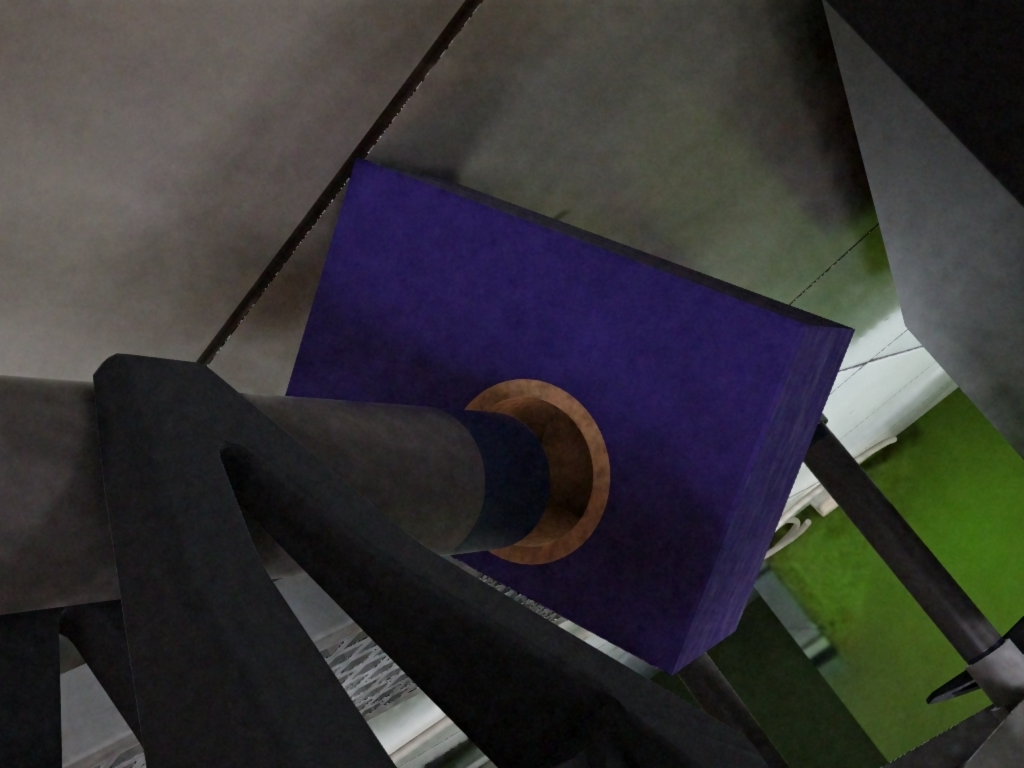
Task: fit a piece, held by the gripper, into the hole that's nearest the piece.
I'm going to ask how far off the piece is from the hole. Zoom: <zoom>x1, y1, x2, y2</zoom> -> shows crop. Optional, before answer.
<zoom>220, 230, 700, 710</zoom>
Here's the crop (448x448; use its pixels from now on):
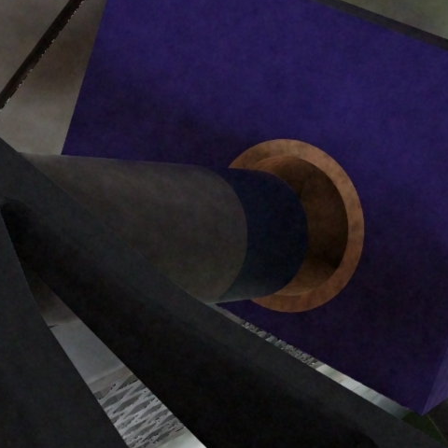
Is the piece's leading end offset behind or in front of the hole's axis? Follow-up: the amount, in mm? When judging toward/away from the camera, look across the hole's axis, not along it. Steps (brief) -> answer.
Leading end at (252, 233), hole at (284, 225)
Gap along the axis ≈ 18.6 mm
Pushed straight in, it lands at (297, 224)
Its miss has a component of 13.2 px toward the viewer
Scale that way ≈ 4.34 px/mm
Offset = 13.2 / 4.34 = 3.0 mm
Answer: In front, 3.0 mm
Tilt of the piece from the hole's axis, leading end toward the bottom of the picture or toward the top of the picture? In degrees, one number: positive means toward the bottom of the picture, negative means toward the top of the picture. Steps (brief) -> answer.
Leading end at (252, 233)
30 mm back along its center line: (159, 236)
If it were straight, that would be at (163, 251)
The difference has a component of 15.5 px toward the top of the picture
At about 6.12 px/mm, that's 15.5 / 6.12 = 2.5 mm
Its tail end leans asin(2.5 / 30) = 5° that way, so its leading end points toward the bottom of the picture
Answer: 5
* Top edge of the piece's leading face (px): (243, 170)
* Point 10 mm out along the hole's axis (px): (260, 230)
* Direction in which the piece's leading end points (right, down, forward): [0.49, 0.06, 0.87]
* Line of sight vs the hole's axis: 28°
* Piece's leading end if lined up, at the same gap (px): (238, 234)
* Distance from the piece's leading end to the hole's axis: 3.1 mm
